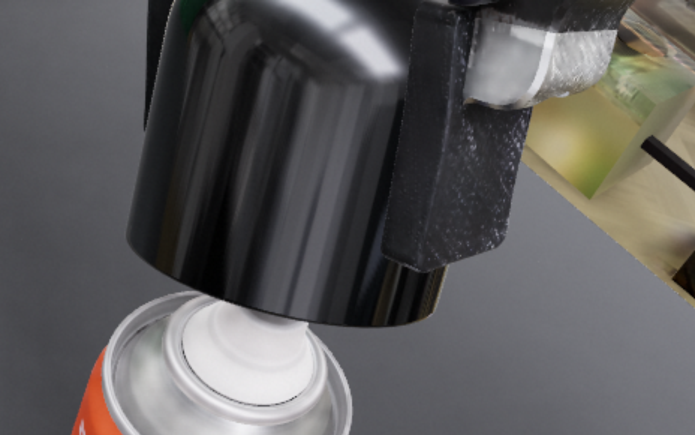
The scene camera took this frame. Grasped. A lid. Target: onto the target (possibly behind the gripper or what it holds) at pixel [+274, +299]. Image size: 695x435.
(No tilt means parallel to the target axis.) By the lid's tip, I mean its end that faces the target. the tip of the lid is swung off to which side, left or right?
right
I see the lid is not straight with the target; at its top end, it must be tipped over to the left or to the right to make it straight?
It must be tipped to the right.
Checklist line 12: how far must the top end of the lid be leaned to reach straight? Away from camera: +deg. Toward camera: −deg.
-22°
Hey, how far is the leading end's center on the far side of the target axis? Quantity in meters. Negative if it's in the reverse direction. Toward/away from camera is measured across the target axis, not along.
-0.007
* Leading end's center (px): (287, 264)
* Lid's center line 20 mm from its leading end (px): (314, 150)
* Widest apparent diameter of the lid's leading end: 319 px
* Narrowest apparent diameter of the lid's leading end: 93 px
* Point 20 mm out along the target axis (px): (311, 221)
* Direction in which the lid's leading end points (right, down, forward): [-0.28, 0.92, 0.28]
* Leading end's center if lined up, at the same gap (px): (301, 241)
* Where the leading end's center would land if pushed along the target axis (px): (259, 323)
